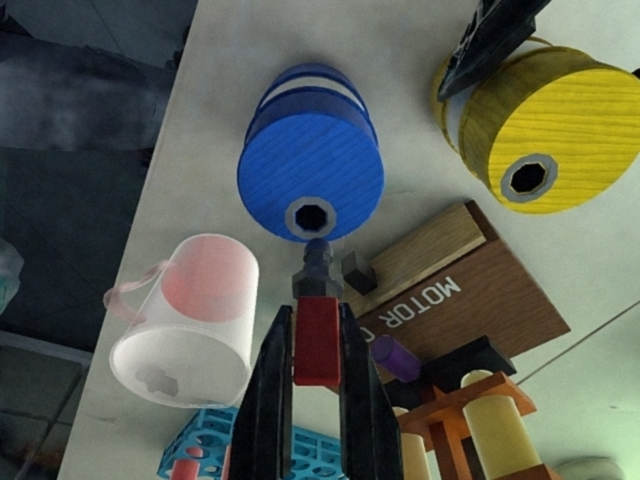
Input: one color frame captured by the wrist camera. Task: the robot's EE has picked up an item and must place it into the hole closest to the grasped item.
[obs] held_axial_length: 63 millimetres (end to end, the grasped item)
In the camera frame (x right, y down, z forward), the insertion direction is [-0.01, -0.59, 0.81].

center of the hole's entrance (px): [310, 218]
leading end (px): [318, 245]
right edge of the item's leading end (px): [330, 245]
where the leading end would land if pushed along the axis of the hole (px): [318, 229]

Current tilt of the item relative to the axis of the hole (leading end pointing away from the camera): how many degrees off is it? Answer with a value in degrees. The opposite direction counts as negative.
-10

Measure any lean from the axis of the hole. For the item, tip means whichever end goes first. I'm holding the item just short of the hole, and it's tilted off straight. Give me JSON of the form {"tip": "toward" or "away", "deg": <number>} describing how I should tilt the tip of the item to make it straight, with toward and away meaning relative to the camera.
{"tip": "away", "deg": 10}

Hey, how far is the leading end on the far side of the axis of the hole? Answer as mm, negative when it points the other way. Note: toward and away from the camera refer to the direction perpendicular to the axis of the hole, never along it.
5.6

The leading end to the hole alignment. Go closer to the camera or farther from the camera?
closer
